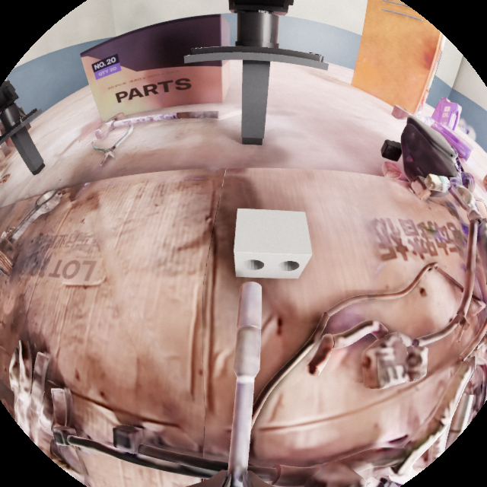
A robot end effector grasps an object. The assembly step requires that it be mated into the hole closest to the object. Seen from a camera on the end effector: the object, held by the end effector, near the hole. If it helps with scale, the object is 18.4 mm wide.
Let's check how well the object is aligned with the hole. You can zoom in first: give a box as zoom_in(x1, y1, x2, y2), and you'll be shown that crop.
zoom_in(190, 230, 330, 370)
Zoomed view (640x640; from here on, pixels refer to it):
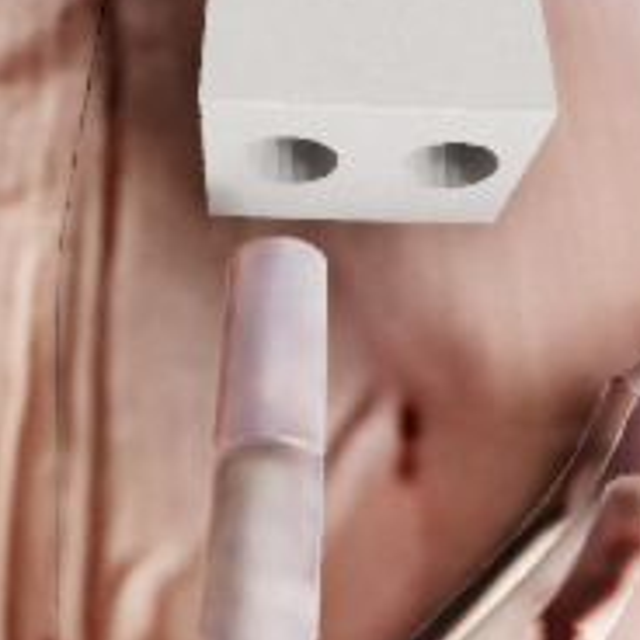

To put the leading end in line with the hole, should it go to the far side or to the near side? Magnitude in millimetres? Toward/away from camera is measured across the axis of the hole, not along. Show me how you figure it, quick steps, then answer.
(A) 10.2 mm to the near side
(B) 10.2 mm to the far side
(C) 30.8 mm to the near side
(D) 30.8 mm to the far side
Leading end at (277, 261), hole at (286, 161)
Gap along the axis ≈ 16.0 mm
Pushed straight in, it lands at (280, 184)
Its miss has a component of 23.5 px to the far side
Scale that way ≈ 2.31 px/mm
Offset = 23.5 / 2.31 = 10.2 mm
=> A

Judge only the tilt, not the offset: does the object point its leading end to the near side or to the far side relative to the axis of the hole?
far side

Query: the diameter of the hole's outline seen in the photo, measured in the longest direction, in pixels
105

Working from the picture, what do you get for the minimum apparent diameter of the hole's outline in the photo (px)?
47

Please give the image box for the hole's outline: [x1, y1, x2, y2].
[234, 136, 339, 184]

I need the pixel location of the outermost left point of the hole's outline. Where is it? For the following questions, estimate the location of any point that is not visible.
(233, 159)

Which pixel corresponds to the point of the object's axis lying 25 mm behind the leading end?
(271, 383)

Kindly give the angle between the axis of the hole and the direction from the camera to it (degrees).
63

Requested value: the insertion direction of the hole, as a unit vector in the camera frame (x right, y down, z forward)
[0.05, -0.84, 0.54]

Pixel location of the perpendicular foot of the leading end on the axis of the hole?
(284, 241)

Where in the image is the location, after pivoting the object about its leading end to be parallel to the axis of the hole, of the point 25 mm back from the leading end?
(273, 391)

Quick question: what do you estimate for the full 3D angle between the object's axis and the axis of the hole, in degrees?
11
